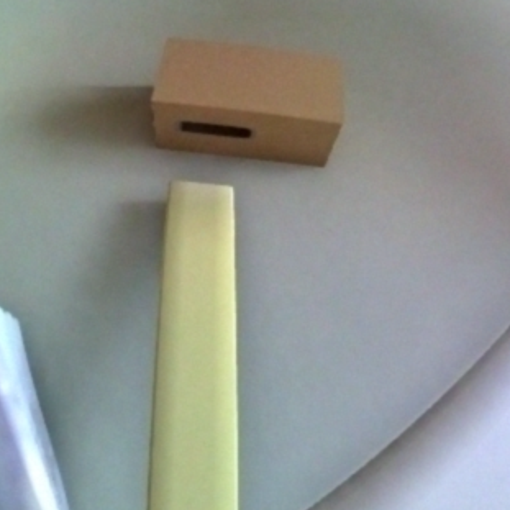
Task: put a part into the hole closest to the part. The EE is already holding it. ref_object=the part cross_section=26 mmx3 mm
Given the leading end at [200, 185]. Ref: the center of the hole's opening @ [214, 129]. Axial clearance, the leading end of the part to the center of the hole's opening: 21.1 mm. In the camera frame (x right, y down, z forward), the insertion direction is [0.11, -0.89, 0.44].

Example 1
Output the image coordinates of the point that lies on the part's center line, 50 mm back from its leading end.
[197, 295]
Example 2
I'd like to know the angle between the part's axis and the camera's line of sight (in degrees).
48°
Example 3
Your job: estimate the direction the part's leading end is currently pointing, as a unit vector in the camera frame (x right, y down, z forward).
[0.00, -0.80, 0.60]
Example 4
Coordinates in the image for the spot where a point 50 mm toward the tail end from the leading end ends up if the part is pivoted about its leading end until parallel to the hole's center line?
[184, 304]
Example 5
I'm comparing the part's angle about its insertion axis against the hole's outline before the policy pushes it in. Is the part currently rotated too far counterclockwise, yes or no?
No.
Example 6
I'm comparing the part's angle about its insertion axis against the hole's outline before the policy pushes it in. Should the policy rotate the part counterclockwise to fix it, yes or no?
Yes.
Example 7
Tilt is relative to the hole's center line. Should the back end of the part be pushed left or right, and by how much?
Left, 5°
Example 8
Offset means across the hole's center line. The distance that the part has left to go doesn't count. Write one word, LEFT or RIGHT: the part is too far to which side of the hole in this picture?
LEFT
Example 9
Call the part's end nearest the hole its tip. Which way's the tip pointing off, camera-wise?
Away from the camera.
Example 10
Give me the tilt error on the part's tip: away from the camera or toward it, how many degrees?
Away from the camera, 11°
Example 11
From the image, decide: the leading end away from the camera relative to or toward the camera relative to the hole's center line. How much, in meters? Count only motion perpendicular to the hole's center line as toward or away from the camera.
away, 0.010 m
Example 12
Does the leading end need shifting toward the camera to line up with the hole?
yes
